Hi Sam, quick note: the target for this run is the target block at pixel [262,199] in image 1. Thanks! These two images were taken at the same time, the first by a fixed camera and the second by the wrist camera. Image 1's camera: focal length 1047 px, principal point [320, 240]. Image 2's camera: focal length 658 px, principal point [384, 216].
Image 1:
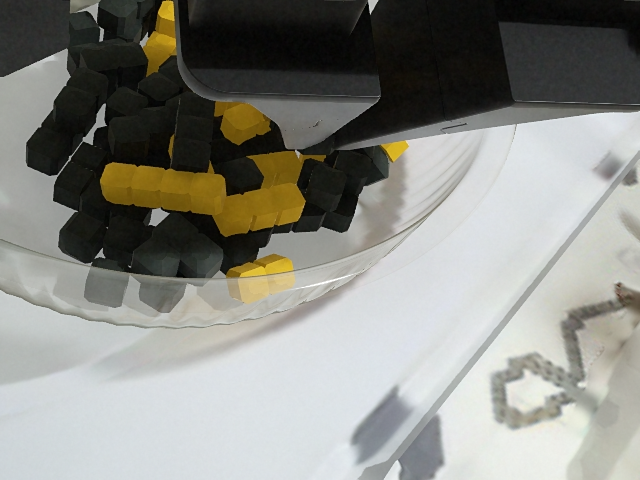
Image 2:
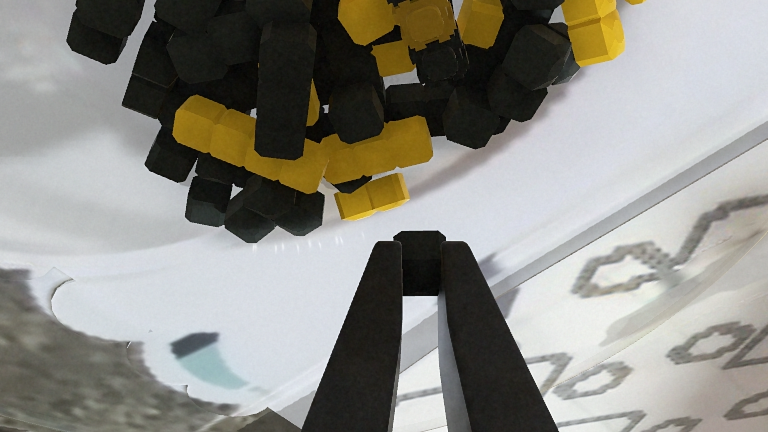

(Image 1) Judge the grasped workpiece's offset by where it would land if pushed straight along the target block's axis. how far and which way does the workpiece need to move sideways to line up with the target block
6.8 mm left

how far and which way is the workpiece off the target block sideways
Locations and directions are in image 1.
6.8 mm right
